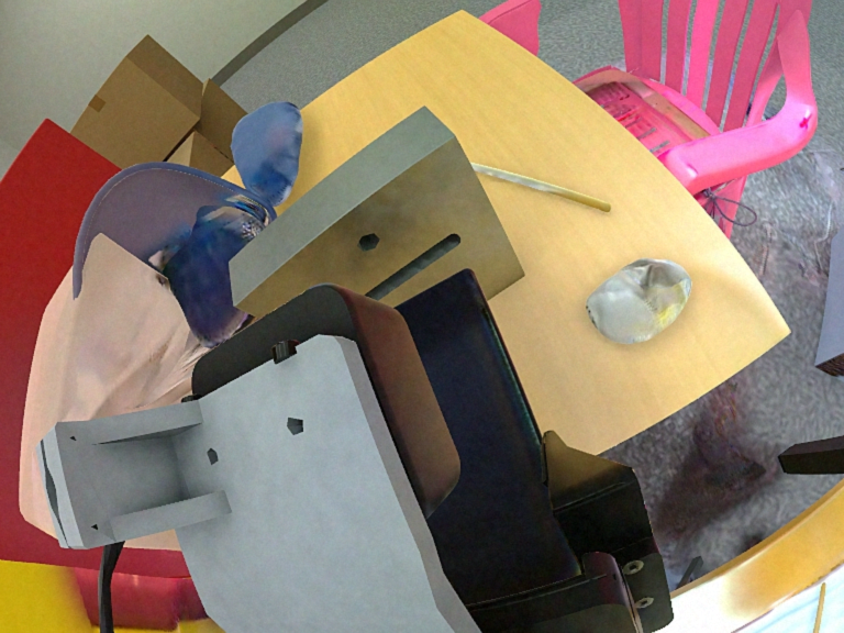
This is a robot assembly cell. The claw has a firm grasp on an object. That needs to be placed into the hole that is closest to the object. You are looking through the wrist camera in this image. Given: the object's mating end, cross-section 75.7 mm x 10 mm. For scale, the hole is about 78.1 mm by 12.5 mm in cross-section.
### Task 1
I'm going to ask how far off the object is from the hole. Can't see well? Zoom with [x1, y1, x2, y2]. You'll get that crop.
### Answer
[250, 143, 740, 633]
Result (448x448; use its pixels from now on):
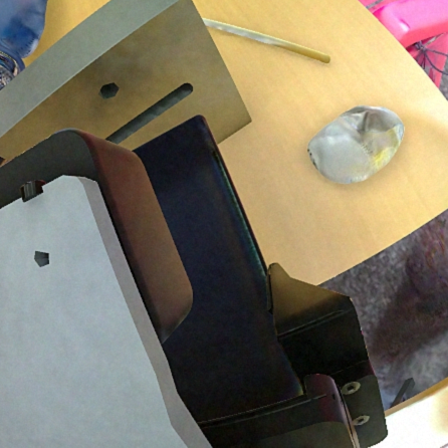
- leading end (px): [149, 144]
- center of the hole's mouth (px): [141, 120]
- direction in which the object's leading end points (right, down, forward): [-0.21, -0.74, 0.64]
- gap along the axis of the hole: 1.75 cm
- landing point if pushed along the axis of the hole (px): [139, 123]
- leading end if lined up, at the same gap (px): [151, 141]
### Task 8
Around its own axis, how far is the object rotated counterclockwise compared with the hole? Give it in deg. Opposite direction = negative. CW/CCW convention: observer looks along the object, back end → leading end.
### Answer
0
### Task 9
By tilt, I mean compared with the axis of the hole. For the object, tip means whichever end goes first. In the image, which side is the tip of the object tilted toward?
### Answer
Right
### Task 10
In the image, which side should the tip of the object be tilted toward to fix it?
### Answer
Left
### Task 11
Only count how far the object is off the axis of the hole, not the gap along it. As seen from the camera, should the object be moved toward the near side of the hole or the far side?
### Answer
near
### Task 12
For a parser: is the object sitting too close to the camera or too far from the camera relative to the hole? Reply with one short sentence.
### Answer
It is too far from the camera.
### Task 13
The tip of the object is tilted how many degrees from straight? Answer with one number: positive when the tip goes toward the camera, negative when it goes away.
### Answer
-9°
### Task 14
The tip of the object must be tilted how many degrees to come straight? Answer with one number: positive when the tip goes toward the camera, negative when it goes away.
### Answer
+9°
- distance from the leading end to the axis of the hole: 0.28 cm
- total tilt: 13°
